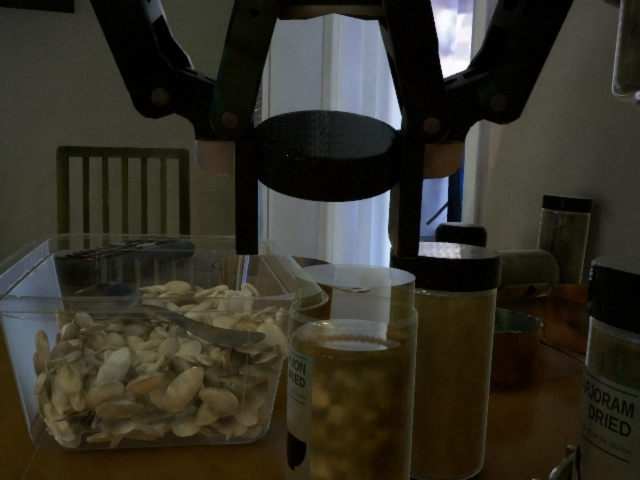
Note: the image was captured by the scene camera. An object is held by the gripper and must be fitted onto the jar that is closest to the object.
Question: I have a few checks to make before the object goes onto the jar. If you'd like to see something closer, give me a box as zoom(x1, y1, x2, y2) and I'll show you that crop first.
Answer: zoom(90, 60, 460, 430)
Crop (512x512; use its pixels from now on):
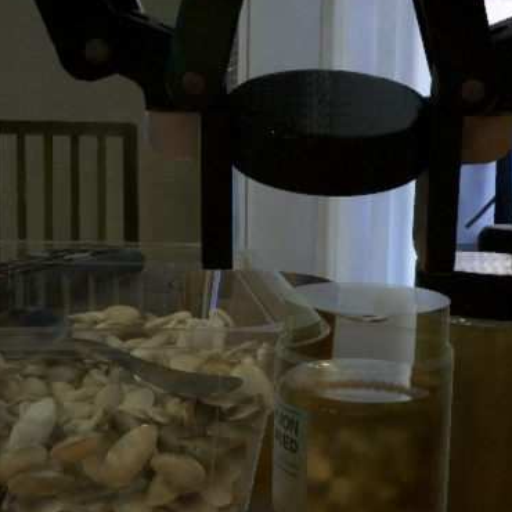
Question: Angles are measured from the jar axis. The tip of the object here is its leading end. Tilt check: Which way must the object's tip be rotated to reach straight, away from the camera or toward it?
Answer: The tip must be rotated 20° toward the camera.
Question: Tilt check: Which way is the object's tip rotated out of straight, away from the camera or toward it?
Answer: The tip is rotated 20° away from the camera.
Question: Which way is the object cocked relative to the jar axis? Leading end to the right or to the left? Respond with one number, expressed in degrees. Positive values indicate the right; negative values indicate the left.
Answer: -1
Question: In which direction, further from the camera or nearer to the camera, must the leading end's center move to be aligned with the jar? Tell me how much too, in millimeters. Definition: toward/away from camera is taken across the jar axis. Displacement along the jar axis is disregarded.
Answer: 9.7 mm further
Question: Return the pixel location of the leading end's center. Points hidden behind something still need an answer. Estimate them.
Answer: (327, 154)
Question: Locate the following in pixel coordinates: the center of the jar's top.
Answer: (366, 296)
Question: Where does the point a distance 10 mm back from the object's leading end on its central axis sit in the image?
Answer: (329, 111)
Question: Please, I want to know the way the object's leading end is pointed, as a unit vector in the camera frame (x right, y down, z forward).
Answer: [-0.05, 0.88, 0.48]
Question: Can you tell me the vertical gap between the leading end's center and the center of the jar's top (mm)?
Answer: 33.5
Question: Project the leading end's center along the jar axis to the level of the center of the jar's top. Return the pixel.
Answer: (321, 302)
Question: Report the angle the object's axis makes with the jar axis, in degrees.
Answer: 20
